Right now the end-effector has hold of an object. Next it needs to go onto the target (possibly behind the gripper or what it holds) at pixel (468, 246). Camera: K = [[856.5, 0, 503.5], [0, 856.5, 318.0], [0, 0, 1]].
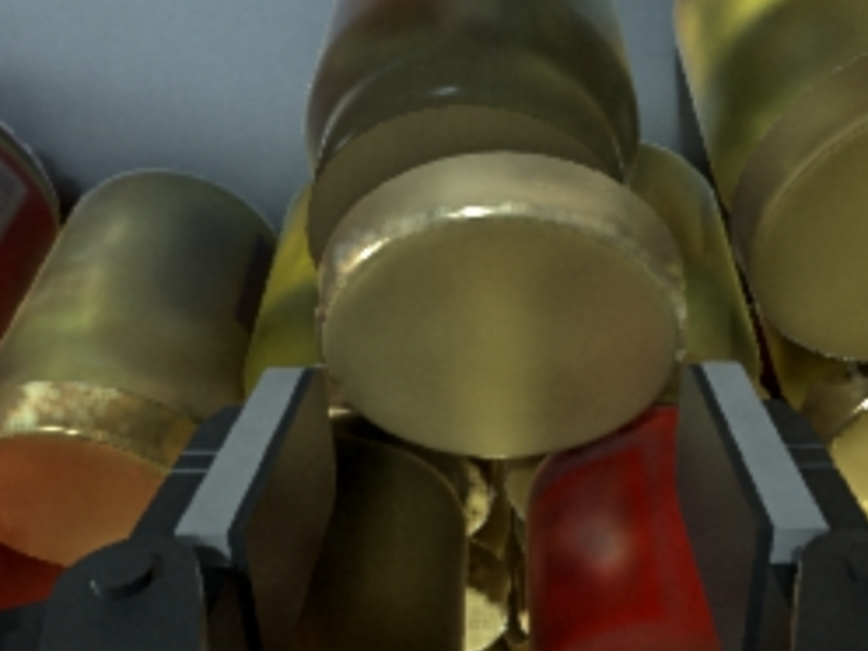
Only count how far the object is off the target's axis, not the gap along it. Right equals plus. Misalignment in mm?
4.6 mm

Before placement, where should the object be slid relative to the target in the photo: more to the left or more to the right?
It should be slid more to the left.

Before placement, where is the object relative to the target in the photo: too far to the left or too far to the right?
It's too far to the right.

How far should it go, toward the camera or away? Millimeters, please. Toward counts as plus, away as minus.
+9.5 mm

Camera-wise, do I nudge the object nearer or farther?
nearer
